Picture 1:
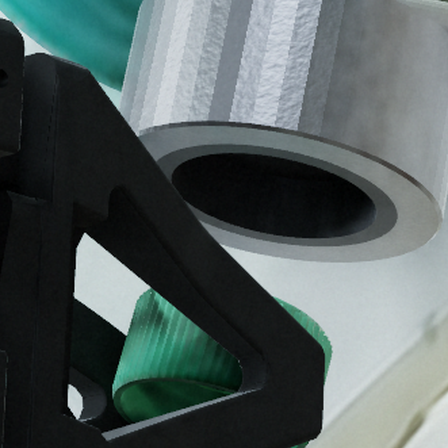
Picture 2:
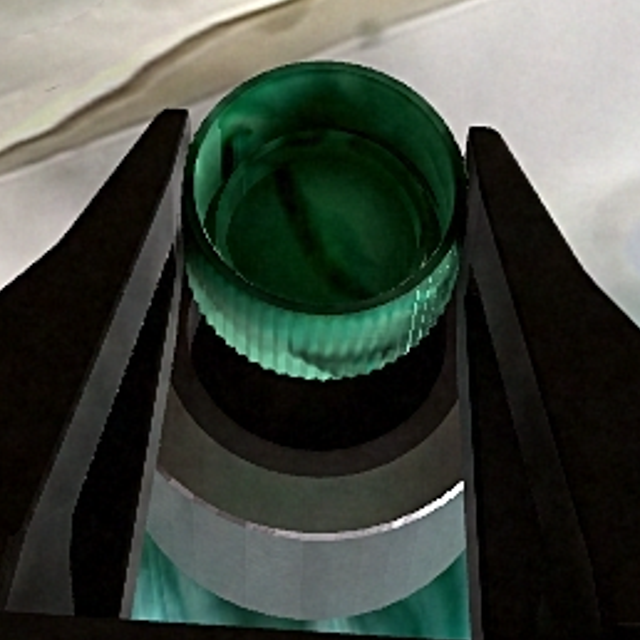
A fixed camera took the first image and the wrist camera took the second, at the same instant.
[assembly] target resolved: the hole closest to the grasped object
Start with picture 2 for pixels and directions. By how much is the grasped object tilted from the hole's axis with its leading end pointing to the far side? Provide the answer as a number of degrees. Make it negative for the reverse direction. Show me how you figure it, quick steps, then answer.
Leading end at x=321, y=251
10 mm back along its center line: x=323, y=211
If it were straight, that would be at x=324, y=204
The difference has a component of 6.7 px to the near side
At about 7.78 px/mm, that's 6.7 / 7.78 = 0.9 mm
Its tail end leans asin(0.9 / 10) = 5° that way, so its leading end points to the far side
So: 5
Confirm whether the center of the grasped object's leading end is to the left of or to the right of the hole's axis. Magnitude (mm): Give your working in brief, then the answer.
Leading end at x=321, y=251, hole at x=317, y=324
Gap along the axis ≈ 22.9 mm
Pushed straight in, it lands at x=315, y=345
Its miss has a component of 1.0 px left
Scale that way ≈ 7.88 px/mm
Offset = 1.0 / 7.88 = 0.1 mm
So: left, 0.1 mm
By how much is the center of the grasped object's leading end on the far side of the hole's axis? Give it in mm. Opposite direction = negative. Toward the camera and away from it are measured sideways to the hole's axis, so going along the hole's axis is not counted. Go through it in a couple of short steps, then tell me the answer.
Picture 2: leading end at x=321, y=251, hole at x=317, y=324
Picture 1: leading end at x=235, y=323, hole at x=273, y=196
Let g be the gap along the axis, d the offset away from picture 2's camera, and s the offset to the right in picture 2
s ≈ -0.1 mm
In picture 2 it looks 8.2 mm out along the axis: 0.47 g + 0.88 d = 8.2
In picture 1 it looks 20.5 mm out along the axis: 0.93 g + 0.24 d + 0.28 s = 20.5
Solving: g = 22.8 mm, d = -2.9 mm
So: -2.9
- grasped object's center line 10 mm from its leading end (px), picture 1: x=220, y=381
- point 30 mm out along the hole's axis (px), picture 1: x=239, y=372
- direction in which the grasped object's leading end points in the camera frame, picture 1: [0.22, -0.88, 0.43]
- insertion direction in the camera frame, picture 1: [0.17, -0.91, 0.37]
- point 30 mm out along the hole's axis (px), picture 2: x=325, y=196
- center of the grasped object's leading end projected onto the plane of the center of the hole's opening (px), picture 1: x=261, y=189
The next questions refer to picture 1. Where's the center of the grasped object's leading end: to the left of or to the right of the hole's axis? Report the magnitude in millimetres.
left, 2.1 mm
